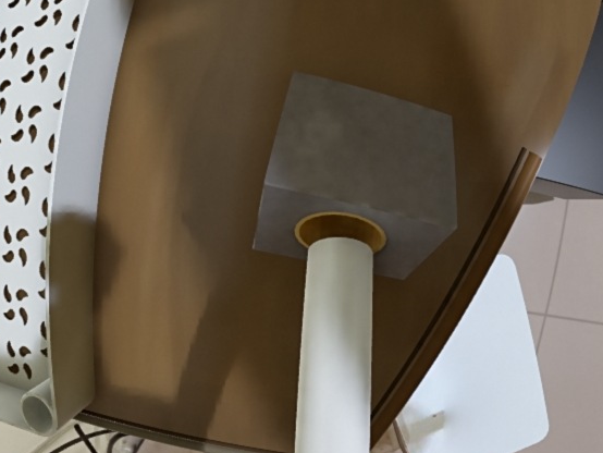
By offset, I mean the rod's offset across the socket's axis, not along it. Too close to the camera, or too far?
Too far.
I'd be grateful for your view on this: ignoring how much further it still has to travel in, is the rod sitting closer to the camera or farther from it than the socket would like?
farther
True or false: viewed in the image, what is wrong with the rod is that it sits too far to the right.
True
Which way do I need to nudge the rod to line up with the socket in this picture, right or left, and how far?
Left, 1 mm
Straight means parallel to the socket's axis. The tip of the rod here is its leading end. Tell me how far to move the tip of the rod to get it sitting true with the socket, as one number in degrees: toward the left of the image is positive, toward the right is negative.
-3.5°
